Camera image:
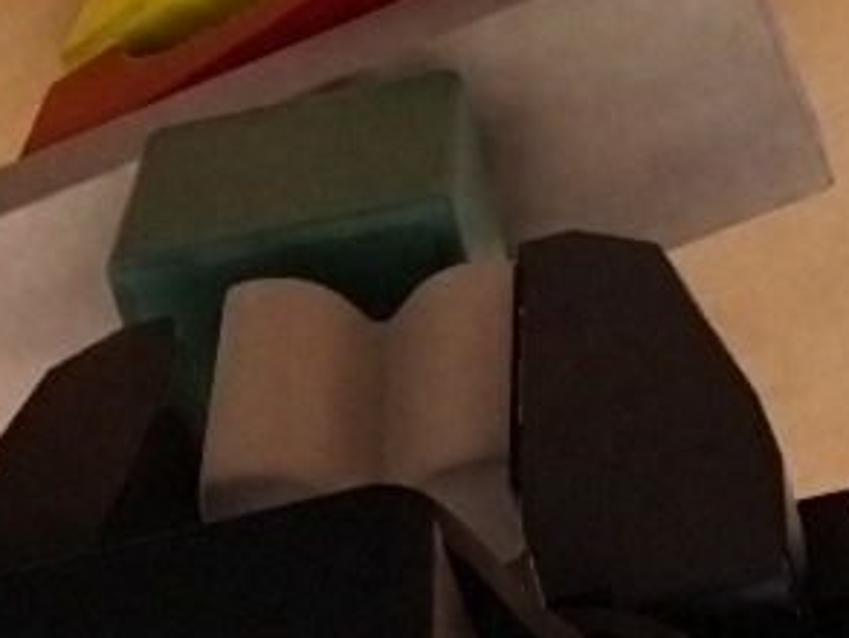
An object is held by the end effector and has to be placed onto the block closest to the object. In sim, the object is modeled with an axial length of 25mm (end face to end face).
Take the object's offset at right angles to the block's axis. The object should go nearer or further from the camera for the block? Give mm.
Further, 3.3 mm.

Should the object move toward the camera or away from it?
away

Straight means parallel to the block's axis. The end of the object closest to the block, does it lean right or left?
It leans left.

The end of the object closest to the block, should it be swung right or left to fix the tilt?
It should be swung right.

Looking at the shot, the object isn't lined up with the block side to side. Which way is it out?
Right

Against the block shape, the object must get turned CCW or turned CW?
CCW

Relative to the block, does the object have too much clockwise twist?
Yes.

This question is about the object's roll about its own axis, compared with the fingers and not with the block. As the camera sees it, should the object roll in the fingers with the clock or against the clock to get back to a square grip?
against the clock

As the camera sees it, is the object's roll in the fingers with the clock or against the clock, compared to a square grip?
with the clock

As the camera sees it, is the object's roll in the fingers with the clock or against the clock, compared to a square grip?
with the clock

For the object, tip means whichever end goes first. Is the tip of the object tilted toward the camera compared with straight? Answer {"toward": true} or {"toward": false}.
{"toward": true}

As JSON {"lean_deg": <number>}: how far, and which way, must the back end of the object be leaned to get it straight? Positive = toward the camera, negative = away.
{"lean_deg": 5}
